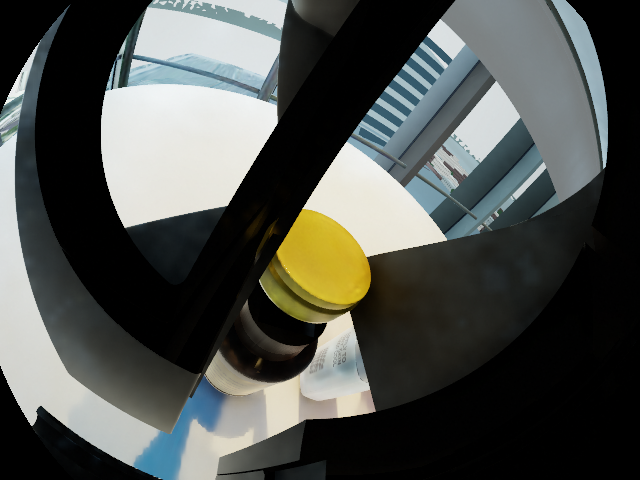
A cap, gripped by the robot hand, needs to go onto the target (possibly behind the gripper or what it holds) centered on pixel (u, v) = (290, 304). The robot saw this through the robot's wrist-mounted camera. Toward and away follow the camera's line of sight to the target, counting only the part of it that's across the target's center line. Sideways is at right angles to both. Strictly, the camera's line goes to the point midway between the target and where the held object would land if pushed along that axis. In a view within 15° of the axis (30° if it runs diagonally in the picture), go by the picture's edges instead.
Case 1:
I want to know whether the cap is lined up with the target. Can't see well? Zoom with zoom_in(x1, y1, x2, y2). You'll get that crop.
zoom_in(220, 200, 390, 370)
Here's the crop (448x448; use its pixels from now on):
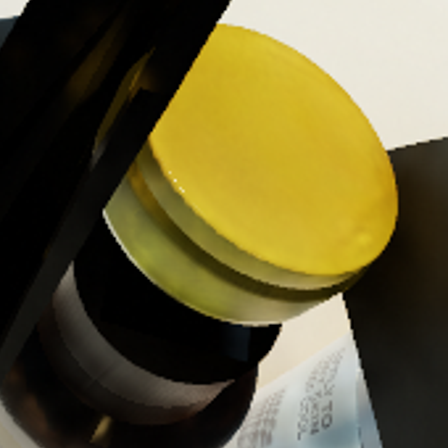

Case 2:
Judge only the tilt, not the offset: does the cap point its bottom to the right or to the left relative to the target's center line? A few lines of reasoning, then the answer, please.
Bottom at [228, 191]
10 mm back along its center line: [265, 151]
If it were straight, that would be at [262, 149]
The difference has a component of 3.8 px to the right
At about 7.67 px/mm, that's 3.8 / 7.67 = 0.5 mm
Its top leans asin(0.5 / 10) = 3° that way, so its bottom points to the left
Answer: Left

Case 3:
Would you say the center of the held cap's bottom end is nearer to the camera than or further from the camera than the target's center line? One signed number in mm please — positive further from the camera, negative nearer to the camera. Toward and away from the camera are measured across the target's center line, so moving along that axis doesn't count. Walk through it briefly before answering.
Bottom at [228, 191], target at [184, 274]
Gap along the axis ≈ 7.3 mm
Pushed straight on, it lands at [206, 217]
Its miss has a component of 57.2 px further from the camera
Scale that way ≈ 5.41 px/mm
Offset = 57.2 / 5.41 = 10.6 mm
Answer: 10.6
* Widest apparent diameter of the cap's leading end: 284 px
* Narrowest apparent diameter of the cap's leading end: 203 px
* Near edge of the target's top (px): [117, 353]
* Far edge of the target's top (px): [239, 210]
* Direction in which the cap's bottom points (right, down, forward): [-0.53, 0.60, 0.60]
